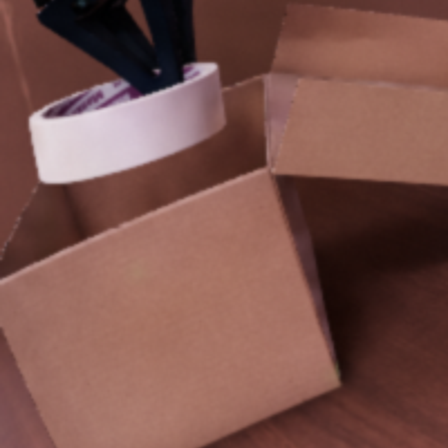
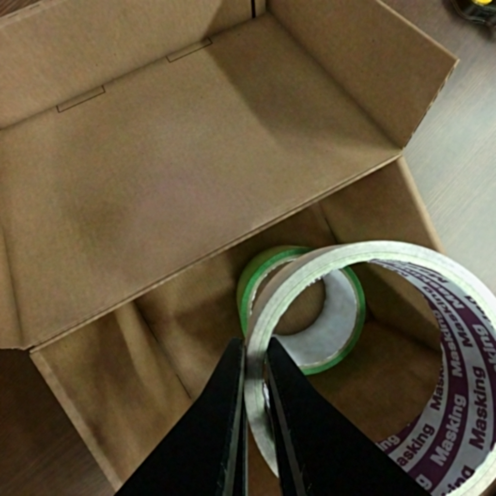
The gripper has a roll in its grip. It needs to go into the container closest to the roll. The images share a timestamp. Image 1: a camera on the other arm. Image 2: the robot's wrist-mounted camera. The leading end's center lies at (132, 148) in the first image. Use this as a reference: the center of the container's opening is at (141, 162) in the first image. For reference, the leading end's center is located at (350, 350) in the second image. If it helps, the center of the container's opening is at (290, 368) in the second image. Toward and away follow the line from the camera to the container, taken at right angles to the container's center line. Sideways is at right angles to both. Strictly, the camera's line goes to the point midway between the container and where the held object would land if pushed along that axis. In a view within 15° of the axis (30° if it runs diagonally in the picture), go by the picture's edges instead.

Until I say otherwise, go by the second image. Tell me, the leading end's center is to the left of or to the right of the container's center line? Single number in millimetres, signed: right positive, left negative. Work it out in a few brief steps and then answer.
Leading end at (350, 350), container at (290, 368)
Gap along the axis ≈ 13.2 mm
Pushed straight in, it lands at (335, 337)
Its miss has a component of 54.9 px right
Scale that way ≈ 2.09 px/mm
Offset = 54.9 / 2.09 = 26.3 mm
Final answer: +26.3

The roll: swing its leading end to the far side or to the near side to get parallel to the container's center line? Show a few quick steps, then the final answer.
If it were straight, the roll would be seen about 38° from end-on
It's seen about 30° from end-on
Its rear end leans 38 - 30 = 8° to the near side, so its leading end points to the far side
Final answer: Near side

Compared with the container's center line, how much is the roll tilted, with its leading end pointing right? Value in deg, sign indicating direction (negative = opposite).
+2
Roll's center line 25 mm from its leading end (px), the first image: (122, 91)
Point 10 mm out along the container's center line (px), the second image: (297, 381)
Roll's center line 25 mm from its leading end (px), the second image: (384, 382)
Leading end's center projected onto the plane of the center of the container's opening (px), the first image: (140, 176)
